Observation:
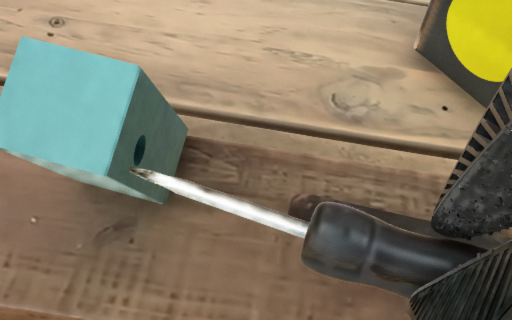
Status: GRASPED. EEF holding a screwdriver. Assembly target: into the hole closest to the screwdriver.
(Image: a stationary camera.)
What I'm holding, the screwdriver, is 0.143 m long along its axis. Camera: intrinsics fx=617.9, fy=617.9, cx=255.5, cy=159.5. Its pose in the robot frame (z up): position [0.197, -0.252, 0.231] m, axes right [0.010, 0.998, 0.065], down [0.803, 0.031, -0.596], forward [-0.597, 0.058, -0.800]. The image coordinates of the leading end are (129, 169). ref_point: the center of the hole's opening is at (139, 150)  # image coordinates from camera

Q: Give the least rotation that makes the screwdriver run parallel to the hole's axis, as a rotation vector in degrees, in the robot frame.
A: [-1, 0, 5]
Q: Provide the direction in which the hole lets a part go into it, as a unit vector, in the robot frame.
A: [-0.28, -0.96, 0.00]
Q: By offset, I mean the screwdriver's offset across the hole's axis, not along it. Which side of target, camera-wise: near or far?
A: Near.
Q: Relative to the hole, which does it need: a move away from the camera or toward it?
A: away
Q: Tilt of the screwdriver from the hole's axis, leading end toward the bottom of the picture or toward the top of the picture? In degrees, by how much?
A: up, 4°
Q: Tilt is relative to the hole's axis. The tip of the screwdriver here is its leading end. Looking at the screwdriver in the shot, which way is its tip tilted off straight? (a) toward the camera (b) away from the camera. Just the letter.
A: b
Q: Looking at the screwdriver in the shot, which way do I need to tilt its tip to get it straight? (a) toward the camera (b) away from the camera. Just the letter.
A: a
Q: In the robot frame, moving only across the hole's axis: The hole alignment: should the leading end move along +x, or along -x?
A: -x
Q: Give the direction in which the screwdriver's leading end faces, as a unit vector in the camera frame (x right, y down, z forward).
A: [-0.93, -0.31, 0.18]
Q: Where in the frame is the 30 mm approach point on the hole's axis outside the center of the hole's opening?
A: (238, 177)
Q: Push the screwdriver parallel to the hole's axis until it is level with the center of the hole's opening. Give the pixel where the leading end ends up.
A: (127, 168)
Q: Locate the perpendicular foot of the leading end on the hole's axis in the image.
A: (142, 151)
